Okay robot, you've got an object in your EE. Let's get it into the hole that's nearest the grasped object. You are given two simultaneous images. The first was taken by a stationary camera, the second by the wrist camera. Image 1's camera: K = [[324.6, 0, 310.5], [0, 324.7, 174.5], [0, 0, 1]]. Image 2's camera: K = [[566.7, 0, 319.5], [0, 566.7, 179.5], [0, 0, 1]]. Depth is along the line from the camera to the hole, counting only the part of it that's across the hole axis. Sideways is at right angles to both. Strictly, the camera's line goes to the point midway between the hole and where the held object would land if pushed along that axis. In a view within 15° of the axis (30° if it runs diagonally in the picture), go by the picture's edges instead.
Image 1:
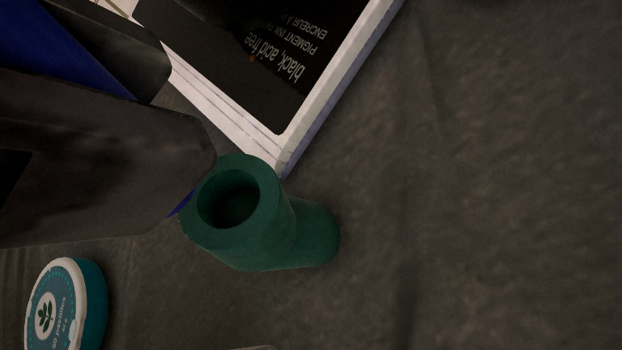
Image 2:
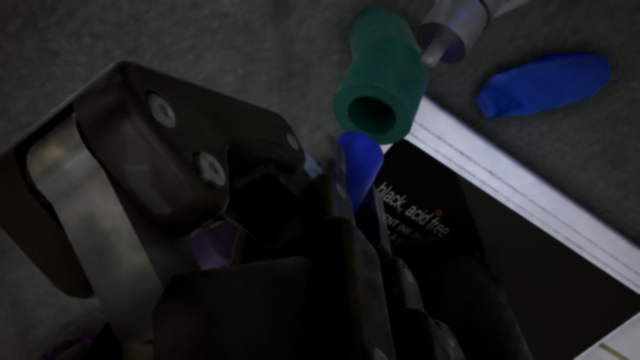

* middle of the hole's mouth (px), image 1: [228, 197]
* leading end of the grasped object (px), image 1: [158, 181]
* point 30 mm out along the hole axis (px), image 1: [175, 135]
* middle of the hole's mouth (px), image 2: [371, 115]
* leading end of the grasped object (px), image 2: [358, 151]
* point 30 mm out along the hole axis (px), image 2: [345, 176]
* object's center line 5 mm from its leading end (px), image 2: [353, 161]
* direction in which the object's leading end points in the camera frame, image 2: [0.40, -0.66, 0.64]
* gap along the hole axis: 25.1 mm
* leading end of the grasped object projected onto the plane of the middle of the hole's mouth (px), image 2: [380, 100]
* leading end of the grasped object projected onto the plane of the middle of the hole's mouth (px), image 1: [208, 223]

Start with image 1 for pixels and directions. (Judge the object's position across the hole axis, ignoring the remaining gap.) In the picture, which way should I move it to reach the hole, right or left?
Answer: right

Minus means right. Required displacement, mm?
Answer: -8.5 mm

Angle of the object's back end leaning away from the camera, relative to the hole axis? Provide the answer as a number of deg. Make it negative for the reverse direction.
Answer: -6

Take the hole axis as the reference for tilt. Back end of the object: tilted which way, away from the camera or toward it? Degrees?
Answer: Toward the camera, 6°

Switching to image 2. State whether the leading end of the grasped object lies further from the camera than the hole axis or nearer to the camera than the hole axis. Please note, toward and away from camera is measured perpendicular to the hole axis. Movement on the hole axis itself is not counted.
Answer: nearer

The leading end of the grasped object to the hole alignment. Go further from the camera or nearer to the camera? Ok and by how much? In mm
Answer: 8.7 mm further
